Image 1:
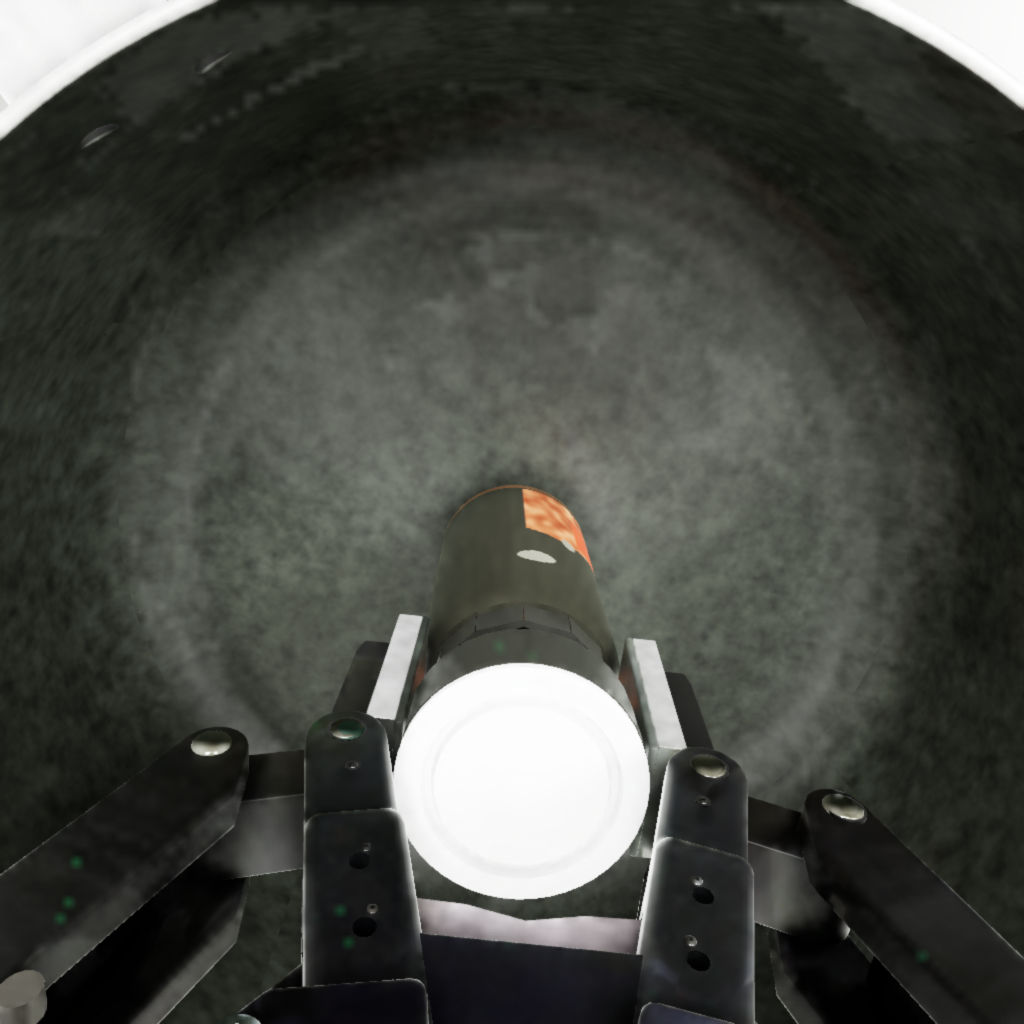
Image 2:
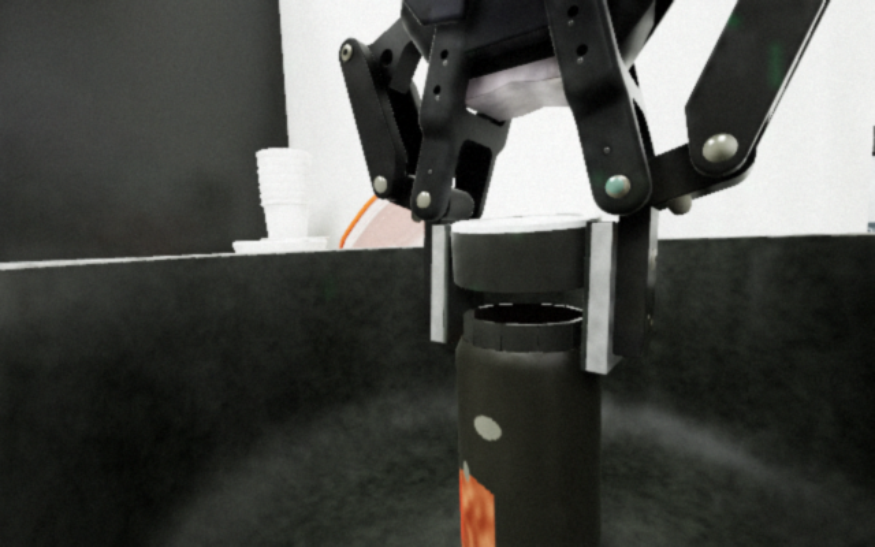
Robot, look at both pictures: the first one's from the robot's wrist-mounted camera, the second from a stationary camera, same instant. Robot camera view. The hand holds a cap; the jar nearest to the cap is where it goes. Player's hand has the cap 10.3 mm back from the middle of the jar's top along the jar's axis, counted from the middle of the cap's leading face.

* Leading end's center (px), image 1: (520, 736)
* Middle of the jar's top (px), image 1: (520, 704)
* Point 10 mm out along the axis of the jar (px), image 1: (522, 734)
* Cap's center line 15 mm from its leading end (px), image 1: (521, 782)
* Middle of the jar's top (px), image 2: (524, 312)
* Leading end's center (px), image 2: (525, 277)
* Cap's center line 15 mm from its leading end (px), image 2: (523, 225)
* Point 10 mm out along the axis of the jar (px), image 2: (524, 278)
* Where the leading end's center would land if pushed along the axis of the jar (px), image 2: (526, 312)
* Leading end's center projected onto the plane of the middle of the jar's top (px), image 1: (519, 705)
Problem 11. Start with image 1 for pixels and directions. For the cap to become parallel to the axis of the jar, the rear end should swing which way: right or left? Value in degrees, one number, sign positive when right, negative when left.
+0.7
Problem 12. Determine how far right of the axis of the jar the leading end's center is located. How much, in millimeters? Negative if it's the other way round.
0
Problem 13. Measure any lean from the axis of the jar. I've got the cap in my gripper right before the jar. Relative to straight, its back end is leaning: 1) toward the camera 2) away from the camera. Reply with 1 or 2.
1
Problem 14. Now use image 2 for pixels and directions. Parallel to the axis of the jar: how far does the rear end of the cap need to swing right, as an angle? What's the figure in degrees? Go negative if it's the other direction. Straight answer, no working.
+0.9
